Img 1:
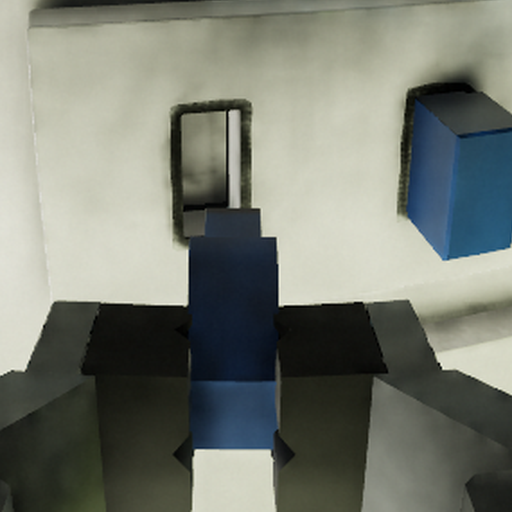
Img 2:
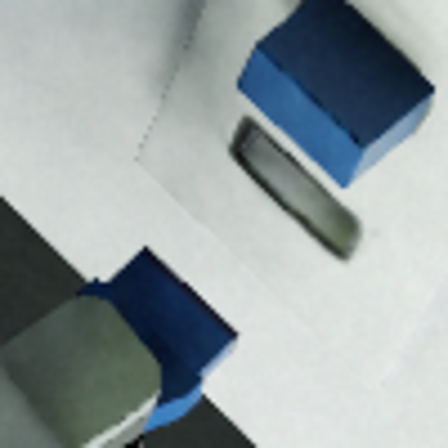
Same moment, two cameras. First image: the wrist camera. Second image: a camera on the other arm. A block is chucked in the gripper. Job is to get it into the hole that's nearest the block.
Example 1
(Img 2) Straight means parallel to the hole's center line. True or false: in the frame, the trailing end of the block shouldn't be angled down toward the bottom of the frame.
True

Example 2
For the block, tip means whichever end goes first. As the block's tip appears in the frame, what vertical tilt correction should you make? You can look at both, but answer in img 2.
Tip tilted down

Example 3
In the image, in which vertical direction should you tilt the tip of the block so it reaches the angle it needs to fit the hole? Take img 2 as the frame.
Down

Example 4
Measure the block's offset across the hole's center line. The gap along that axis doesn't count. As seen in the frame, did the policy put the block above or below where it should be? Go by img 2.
Below

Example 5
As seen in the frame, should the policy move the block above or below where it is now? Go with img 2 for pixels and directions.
Above

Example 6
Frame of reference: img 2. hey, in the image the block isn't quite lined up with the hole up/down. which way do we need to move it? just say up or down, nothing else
up

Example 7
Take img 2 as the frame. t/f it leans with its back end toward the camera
false

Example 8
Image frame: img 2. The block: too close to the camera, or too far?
Too far
